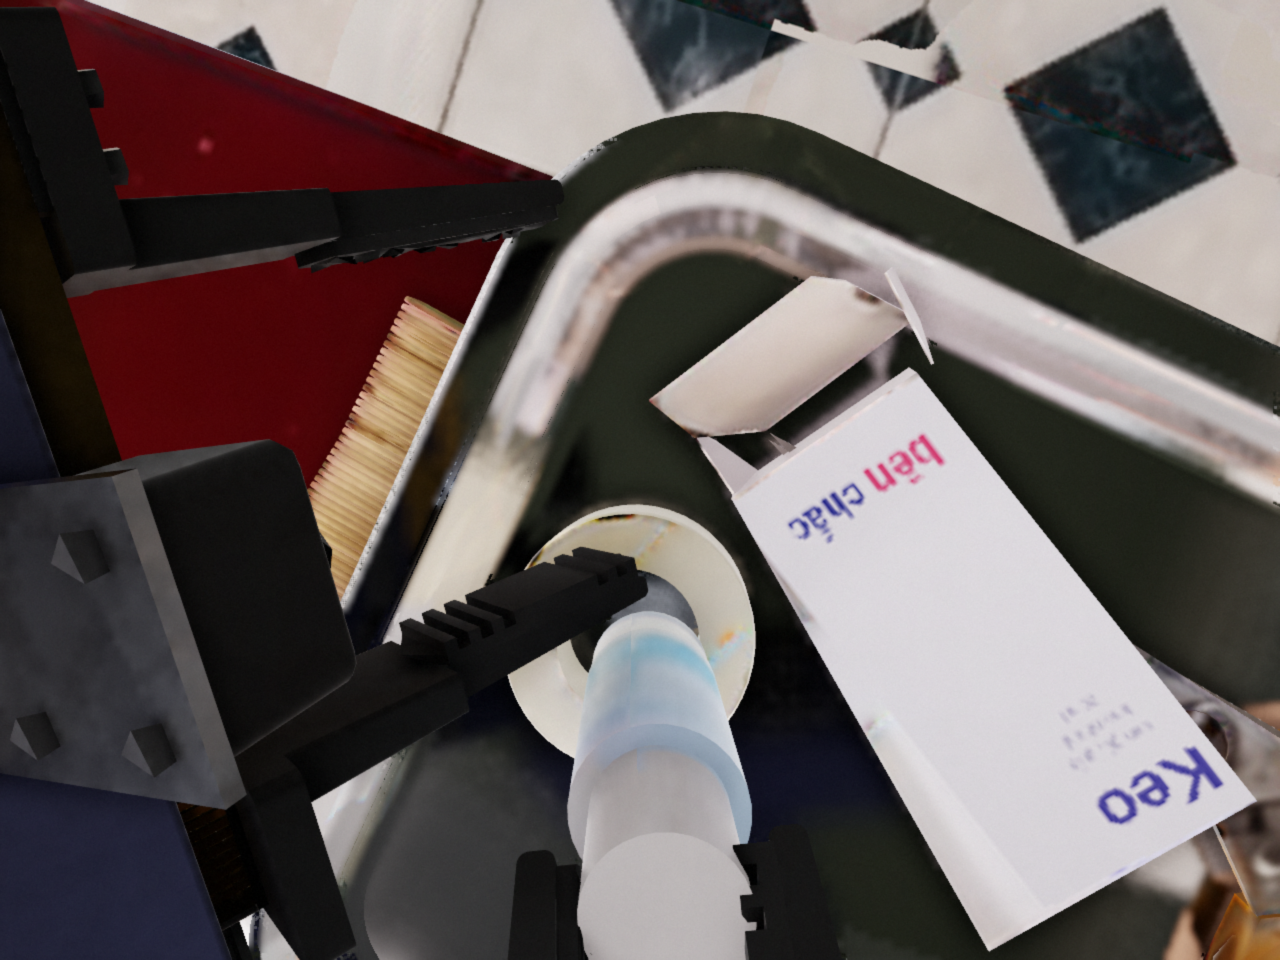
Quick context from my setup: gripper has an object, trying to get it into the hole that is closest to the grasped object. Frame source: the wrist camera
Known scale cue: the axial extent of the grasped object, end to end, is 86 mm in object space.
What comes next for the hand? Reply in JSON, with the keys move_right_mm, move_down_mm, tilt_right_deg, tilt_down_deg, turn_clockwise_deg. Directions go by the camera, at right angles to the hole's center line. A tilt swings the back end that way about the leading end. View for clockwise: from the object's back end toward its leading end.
{"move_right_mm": -4.3, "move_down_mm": -4.0, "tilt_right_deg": -4, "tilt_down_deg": -1, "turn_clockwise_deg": 0}
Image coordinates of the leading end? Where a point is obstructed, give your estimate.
[649, 668]
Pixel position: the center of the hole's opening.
[627, 642]
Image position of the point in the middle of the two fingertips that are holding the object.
[665, 881]
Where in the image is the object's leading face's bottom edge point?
[649, 725]
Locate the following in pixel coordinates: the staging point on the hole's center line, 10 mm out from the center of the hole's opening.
[623, 656]
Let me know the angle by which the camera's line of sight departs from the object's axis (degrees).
15°
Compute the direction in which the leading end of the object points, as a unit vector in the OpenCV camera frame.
[-0.01, -0.07, 1.00]
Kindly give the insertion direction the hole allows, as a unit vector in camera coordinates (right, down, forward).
[0.06, -0.06, 1.00]
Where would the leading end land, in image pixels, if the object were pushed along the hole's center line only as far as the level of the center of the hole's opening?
[650, 664]
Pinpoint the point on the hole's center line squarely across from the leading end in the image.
[626, 646]
